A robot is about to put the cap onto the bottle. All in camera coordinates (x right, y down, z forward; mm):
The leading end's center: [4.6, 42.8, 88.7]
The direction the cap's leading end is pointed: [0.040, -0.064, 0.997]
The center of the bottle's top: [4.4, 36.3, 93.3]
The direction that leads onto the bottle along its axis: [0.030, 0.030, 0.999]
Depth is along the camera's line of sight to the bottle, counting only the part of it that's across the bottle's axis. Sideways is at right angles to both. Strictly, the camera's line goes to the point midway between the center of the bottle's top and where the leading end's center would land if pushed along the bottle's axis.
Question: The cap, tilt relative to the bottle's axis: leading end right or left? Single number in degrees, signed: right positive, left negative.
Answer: 1
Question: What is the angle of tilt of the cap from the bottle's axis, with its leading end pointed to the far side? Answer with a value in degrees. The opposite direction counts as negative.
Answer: -5
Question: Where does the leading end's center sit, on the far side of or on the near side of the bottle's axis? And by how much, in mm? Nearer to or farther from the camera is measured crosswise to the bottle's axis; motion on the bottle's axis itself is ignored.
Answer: 7 mm to the far side
